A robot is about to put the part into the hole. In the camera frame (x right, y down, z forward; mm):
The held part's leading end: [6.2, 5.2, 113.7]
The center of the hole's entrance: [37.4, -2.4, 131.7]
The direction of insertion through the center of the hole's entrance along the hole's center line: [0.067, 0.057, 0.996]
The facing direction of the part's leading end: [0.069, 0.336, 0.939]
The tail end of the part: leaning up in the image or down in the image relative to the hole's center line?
up
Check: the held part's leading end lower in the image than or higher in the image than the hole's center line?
lower
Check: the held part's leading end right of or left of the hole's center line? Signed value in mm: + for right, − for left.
-30.0
